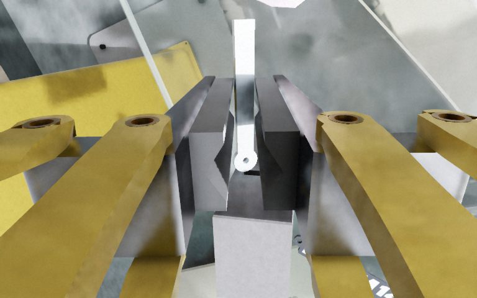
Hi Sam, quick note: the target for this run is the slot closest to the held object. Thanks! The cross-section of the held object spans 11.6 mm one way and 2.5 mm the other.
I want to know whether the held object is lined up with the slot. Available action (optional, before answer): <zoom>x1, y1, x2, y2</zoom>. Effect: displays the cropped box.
<zoom>190, 90, 300, 200</zoom>
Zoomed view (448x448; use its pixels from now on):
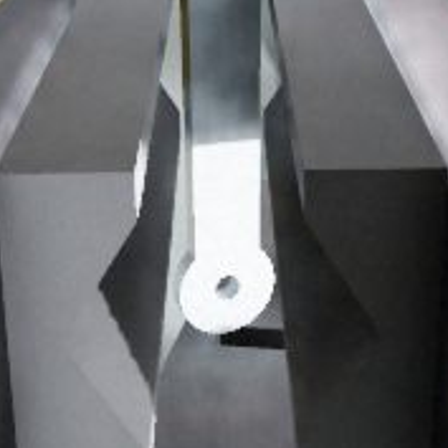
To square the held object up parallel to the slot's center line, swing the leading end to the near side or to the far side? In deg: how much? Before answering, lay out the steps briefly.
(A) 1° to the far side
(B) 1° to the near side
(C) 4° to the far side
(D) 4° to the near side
Leading end at [224, 326]
30 mm back along its center line: [221, 82]
If it were straight, that would be at [221, 76]
The difference has a component of 5.3 px to the near side
At about 2.37 px/mm, that's 5.3 / 2.37 = 2.2 mm
Its rear end leans asin(2.2 / 30) = 4° that way, so its leading end points to the far side
Answer: D
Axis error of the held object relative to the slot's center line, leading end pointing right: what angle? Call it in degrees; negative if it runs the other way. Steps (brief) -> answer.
Leading end at [224, 326]
30 mm back along its center line: [221, 82]
If it were straight, that would be at [221, 76]
The difference has a component of 0.2 px right
At about 9.34 px/mm, that's 0.2 / 9.34 = 0.0 mm
Its rear end leans asin(0.0 / 30) = 0° that way
Answer: 0
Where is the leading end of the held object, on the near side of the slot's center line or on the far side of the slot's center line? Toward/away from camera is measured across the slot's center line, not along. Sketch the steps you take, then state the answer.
Leading end at [224, 326], slot at [277, 339]
Gap along the axis ≈ 0.2 mm
Pushed straight in, it lands at [224, 328]
Its miss has a component of 10.9 px to the far side
Scale that way ≈ 3.83 px/mm
Offset = 10.9 / 3.83 = 2.8 mm
Answer: far side
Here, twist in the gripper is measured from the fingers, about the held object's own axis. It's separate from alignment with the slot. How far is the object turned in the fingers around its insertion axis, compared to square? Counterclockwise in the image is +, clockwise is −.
22°
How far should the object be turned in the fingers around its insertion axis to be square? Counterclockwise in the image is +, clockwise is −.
-22°
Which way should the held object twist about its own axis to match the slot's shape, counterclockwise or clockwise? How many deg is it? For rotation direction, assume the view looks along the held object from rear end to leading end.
33° clockwise
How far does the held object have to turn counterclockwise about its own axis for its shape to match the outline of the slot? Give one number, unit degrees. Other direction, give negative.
-33
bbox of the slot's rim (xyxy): [212, 325, 341, 353]
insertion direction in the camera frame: [0.02, 0.93, 0.37]
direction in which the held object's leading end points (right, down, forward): [0.02, 0.90, 0.44]
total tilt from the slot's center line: 4°
